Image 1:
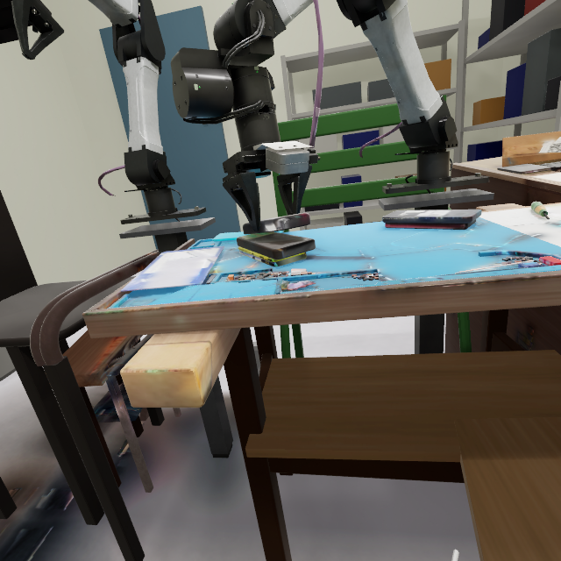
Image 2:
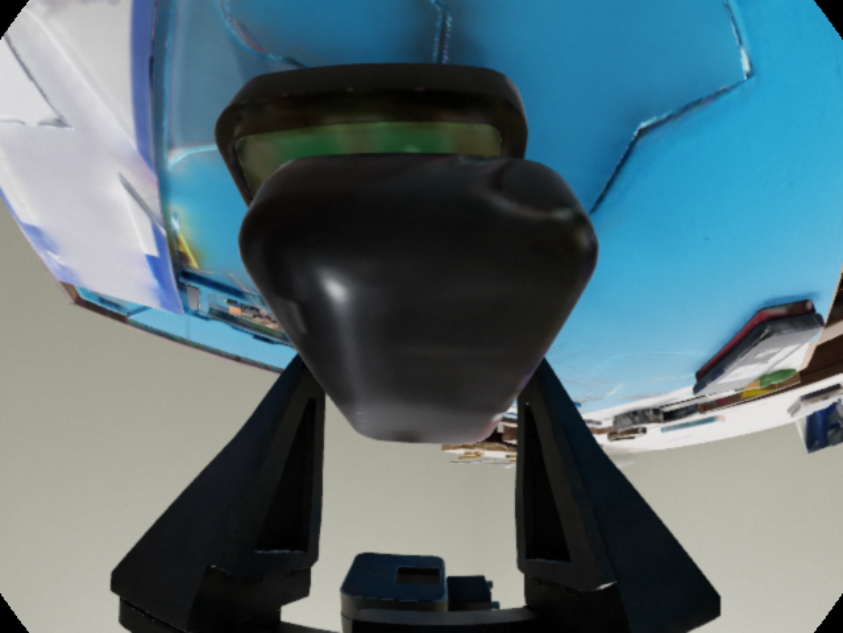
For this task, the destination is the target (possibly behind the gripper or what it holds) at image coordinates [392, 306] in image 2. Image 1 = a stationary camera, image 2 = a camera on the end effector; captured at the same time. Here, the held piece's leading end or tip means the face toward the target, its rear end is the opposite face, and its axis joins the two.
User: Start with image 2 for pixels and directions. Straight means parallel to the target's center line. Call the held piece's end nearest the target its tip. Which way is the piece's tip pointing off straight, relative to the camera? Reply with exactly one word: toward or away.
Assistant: away
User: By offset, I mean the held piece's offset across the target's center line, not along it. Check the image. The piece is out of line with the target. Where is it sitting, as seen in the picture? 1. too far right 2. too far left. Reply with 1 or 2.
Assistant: 1
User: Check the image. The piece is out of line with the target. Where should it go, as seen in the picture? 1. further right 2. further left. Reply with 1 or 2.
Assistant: 2
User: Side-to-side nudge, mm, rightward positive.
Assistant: -7.4 mm
